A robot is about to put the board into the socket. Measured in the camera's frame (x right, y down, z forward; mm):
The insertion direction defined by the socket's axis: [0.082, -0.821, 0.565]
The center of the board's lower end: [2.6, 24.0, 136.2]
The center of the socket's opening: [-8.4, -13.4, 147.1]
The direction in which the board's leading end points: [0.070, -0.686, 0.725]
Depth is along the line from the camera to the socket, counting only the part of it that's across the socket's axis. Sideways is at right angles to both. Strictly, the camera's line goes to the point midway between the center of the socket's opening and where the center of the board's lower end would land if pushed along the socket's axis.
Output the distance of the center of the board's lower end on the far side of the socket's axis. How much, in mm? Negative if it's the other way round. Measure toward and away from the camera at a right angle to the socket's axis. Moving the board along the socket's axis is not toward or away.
11.1

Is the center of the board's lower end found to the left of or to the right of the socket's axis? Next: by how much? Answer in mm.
15.0 mm right

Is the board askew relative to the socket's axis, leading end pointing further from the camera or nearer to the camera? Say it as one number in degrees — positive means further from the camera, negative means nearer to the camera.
12
